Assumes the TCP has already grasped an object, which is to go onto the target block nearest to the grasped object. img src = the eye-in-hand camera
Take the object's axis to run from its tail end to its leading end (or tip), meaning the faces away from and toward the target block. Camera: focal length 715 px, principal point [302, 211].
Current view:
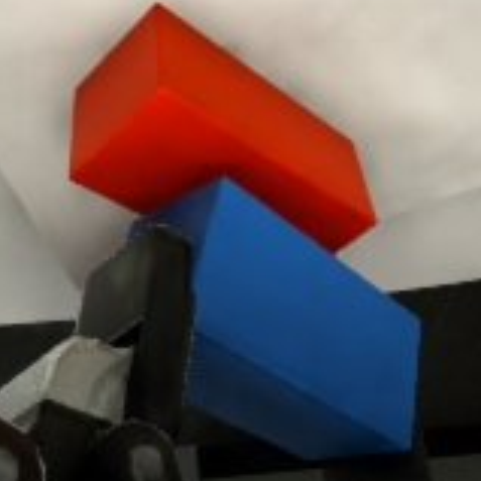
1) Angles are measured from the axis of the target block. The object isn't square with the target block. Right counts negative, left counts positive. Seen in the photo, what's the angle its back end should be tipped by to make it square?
-19°

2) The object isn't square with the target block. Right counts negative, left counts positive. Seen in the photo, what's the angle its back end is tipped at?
19°

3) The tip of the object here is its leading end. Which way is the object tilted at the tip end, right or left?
Right

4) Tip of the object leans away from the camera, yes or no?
No

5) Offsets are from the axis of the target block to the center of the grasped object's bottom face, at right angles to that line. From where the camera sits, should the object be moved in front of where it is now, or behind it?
in front

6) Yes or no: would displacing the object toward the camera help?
Yes

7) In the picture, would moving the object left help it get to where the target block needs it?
Yes

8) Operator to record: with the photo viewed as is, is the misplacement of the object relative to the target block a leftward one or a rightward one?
Rightward
